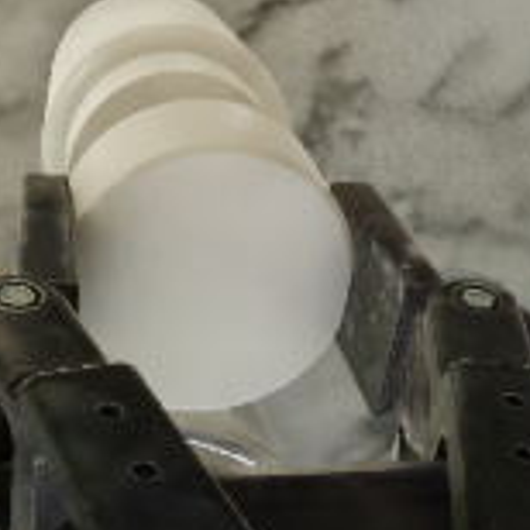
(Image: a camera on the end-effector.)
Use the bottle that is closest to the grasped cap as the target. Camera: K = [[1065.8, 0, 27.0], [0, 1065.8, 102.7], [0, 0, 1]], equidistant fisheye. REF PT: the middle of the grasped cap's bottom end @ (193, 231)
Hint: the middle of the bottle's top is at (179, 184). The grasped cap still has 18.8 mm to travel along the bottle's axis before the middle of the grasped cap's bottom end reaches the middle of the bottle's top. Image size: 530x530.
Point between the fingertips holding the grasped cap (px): (193, 227)
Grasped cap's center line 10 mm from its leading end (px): (202, 260)
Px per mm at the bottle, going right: 5.6
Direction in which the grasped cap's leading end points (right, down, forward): [-0.01, -0.35, 0.94]
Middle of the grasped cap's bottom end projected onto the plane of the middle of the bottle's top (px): (183, 197)
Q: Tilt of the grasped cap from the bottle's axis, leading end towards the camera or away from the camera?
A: Towards
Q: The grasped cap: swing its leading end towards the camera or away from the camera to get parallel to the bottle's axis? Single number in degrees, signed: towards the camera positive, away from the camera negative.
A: -9.0
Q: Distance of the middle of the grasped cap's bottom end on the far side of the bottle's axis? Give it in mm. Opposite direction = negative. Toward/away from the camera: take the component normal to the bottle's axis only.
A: 3
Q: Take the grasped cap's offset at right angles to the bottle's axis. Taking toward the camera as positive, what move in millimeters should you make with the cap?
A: 3 mm
